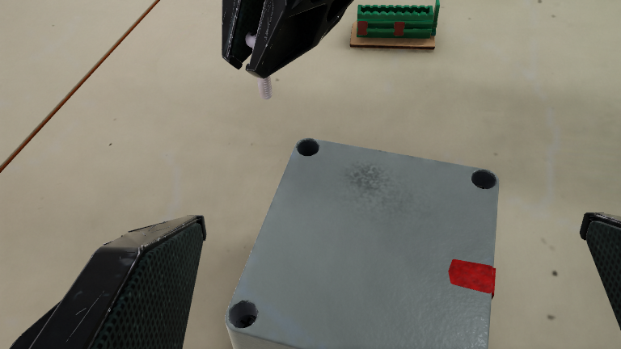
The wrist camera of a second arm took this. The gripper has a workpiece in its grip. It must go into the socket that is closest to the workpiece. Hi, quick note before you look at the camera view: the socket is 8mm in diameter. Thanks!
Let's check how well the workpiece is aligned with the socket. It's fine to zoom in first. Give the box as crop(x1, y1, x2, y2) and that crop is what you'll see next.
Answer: crop(150, 10, 360, 220)
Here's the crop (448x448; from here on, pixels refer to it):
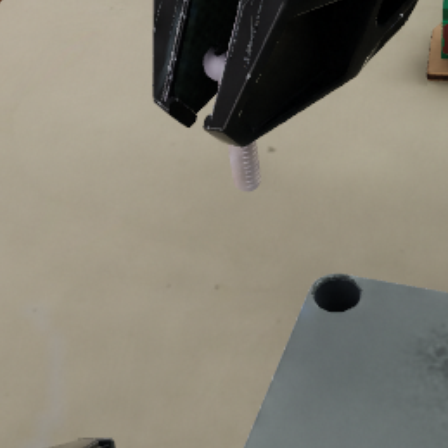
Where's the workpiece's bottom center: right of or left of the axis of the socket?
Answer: Left
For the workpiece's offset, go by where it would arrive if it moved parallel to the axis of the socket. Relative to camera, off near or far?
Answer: Near
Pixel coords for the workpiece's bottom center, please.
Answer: (248, 184)
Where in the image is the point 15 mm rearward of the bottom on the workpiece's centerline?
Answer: (236, 103)
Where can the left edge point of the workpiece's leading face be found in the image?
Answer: (233, 186)
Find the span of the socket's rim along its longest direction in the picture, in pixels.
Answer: 47
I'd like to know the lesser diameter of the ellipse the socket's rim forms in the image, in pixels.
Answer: 34
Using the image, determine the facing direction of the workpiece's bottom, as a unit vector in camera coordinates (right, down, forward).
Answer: [0.04, 0.65, 0.76]
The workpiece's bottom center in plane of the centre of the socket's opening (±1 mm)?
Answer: No
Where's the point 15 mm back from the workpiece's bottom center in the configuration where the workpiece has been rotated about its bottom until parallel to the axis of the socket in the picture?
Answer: (236, 104)
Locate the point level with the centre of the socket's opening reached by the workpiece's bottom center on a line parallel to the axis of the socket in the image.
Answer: (266, 312)
